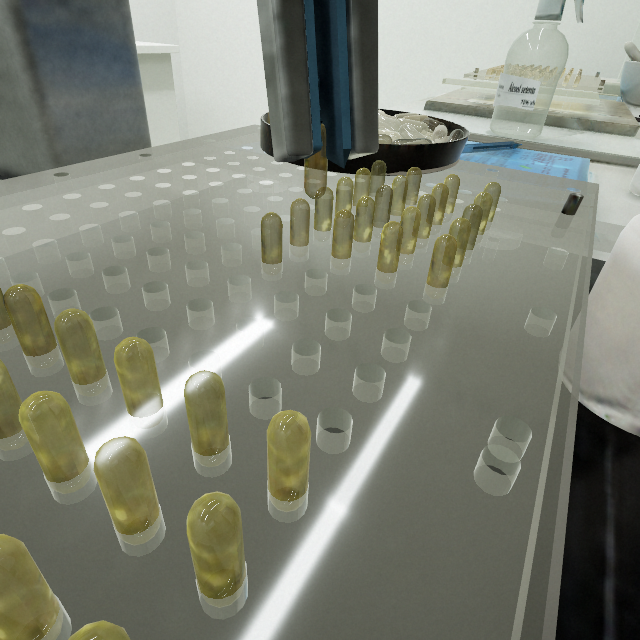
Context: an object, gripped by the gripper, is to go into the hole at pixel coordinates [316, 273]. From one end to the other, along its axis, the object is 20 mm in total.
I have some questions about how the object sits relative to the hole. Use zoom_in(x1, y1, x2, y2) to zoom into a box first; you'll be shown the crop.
zoom_in(190, 140, 380, 330)
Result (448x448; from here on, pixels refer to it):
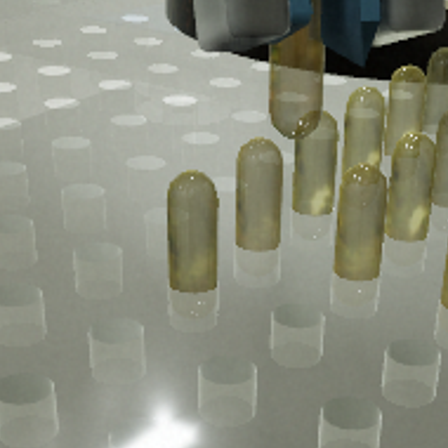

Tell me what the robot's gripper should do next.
Tilt the object's tail end 3° closer to the camera, pivoting on its leading end. Move the object 1.5 mm right and 8.5 mm closer to the camera. Then guide it straight in.
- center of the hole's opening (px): [298, 315]
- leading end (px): [294, 138]
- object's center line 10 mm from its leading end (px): [297, 49]
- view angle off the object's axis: 75°
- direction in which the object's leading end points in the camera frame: [-0.03, 0.86, 0.51]
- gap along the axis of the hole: 18.8 mm
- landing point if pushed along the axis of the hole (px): [287, 284]
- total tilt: 3°
